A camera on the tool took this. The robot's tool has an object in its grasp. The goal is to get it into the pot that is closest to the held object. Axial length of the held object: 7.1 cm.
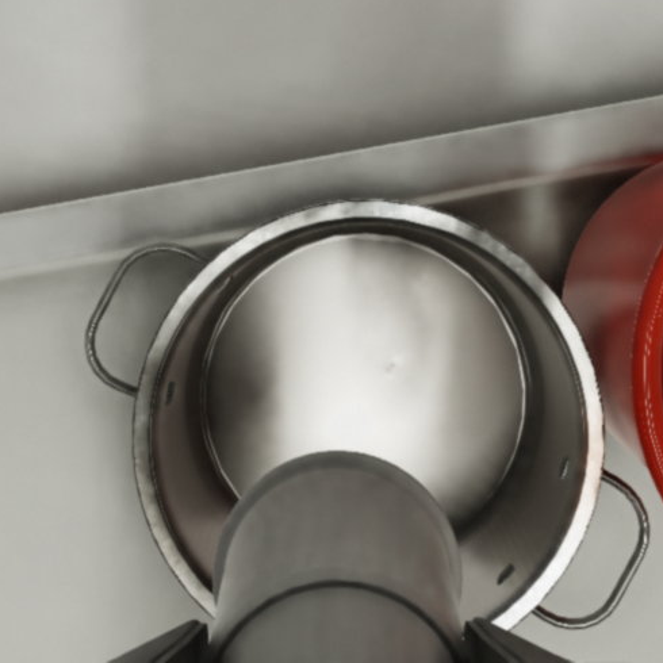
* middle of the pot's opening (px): (368, 436)
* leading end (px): (337, 573)
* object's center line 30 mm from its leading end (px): (337, 648)
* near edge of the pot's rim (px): (360, 217)
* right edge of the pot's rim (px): (586, 428)
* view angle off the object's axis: 20.9°
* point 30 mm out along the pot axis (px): (372, 480)
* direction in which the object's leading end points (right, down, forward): [0.00, 0.05, 1.00]
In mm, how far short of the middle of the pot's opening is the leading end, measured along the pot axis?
Unclear from nearly end-on: roughly 8 to 31 mm. A look from the side would help.
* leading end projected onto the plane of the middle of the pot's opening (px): (337, 535)
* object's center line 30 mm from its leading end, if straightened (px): (336, 649)
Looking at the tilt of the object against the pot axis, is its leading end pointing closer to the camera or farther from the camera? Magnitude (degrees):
farther, 0.5°
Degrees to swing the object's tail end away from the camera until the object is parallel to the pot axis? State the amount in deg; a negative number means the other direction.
0.5
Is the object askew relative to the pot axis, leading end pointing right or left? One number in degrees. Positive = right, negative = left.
-0.2
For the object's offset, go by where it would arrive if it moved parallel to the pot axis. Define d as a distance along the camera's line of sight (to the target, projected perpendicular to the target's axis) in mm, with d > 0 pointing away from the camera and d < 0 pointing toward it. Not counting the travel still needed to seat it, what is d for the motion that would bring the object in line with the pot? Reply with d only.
-20.0
